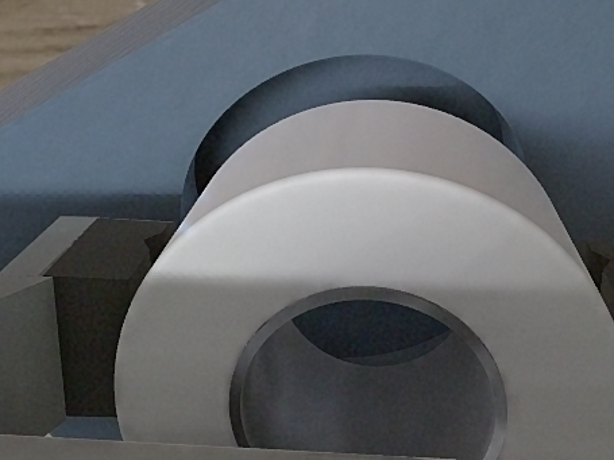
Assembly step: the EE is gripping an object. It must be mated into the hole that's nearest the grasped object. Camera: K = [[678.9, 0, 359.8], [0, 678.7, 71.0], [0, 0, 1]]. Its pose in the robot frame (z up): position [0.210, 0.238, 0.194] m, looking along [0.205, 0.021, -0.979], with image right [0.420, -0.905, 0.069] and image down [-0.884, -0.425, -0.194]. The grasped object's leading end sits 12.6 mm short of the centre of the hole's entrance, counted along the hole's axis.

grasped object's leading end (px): (374, 283)
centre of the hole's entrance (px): (359, 219)
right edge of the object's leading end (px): (568, 262)
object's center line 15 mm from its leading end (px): (370, 352)
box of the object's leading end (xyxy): [184, 100, 568, 445]
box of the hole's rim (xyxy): [181, 54, 530, 357]
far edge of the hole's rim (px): (381, 354)
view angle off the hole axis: 34 degrees
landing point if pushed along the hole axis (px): (365, 231)
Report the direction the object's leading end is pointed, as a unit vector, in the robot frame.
[0.43, 0.07, -0.90]
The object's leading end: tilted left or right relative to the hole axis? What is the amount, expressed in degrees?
7 degrees right
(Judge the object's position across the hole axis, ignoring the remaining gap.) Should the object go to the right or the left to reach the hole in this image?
The left
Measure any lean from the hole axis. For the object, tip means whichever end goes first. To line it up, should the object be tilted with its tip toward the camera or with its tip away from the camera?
Tilt it 8° with its tip toward the camera.
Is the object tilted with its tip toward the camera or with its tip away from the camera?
It's tilted 8° with its tip away from the camera.
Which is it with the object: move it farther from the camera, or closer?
Move it closer to the camera, 2.3 mm.
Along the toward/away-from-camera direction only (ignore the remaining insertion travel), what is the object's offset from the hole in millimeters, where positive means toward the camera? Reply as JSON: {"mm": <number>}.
{"mm": -2.3}
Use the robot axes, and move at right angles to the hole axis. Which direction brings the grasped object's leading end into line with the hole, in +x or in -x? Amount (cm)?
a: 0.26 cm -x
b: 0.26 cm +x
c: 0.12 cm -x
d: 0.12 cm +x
d
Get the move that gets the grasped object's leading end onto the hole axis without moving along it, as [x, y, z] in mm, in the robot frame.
[1.2, 1.7, 1.1]
